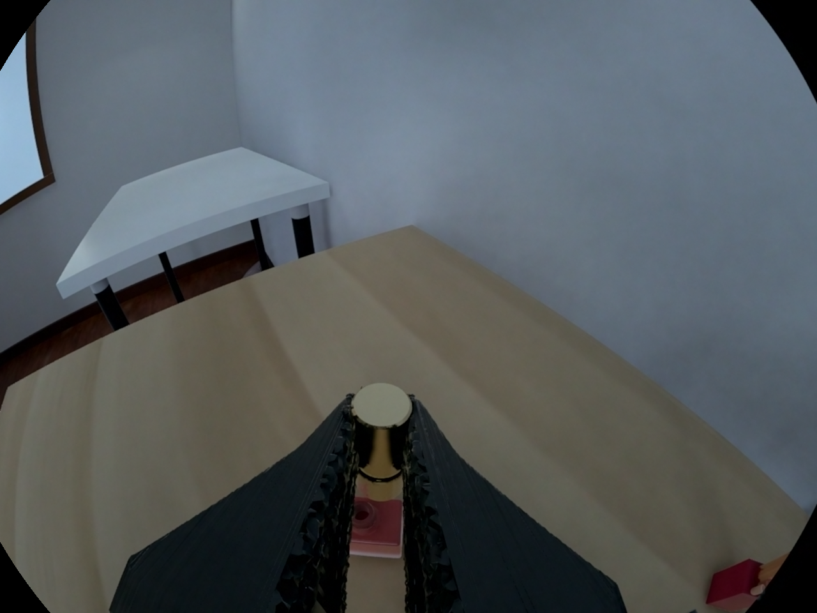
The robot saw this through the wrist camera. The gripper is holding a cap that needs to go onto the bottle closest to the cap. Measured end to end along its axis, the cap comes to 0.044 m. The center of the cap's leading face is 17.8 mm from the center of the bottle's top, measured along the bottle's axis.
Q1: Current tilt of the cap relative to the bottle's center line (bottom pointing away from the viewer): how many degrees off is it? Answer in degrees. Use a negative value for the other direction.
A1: -3

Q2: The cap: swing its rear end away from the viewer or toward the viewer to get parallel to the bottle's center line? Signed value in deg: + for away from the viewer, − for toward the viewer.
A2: -3
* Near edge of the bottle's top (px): [363, 524]
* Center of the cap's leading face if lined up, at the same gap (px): [354, 498]
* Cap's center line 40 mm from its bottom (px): [381, 412]
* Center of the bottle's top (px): [360, 512]
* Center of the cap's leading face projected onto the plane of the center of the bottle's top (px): [383, 495]

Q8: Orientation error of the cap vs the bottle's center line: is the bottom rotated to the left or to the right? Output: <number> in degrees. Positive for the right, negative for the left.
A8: -4

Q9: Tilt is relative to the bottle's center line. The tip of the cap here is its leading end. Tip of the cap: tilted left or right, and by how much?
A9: Left by 4°

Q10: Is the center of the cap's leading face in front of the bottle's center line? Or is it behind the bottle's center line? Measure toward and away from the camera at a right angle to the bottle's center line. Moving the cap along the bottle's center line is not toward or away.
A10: Behind

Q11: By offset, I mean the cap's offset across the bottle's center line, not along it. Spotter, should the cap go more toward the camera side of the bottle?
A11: Yes
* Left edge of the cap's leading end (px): [356, 484]
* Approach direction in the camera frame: [-0.01, 0.79, 0.61]
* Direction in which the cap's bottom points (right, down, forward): [-0.07, 0.83, 0.55]
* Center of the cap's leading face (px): [380, 479]
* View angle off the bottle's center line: 18°
